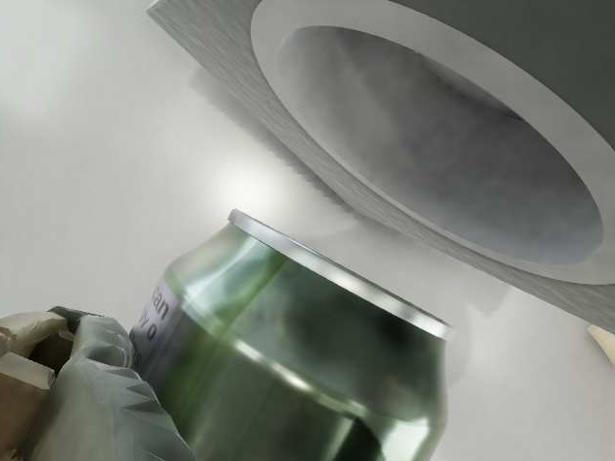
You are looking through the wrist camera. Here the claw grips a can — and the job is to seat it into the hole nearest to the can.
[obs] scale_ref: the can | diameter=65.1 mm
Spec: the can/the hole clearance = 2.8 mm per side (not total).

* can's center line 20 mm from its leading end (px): (298,345)
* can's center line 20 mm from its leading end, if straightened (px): (287,338)
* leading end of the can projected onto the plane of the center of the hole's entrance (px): (409,171)
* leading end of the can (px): (341,265)
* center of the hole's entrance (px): (412,163)
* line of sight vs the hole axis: 71°
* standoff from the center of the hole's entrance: 2.59 cm

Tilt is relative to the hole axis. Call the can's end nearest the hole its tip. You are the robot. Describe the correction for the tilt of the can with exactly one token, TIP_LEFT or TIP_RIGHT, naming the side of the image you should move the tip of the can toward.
TIP_RIGHT

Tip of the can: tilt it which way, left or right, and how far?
8° to the right
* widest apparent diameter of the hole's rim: 378 px
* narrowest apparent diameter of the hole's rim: 141 px
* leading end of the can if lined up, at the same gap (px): (339,263)

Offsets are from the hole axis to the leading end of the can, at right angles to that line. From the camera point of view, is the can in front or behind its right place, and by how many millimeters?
Behind, 5.5 mm

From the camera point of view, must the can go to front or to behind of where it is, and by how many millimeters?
To front, 5.5 mm

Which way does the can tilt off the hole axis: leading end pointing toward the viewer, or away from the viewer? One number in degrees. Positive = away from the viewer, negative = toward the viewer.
-1

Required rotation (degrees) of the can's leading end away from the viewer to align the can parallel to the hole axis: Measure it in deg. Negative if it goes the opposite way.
1
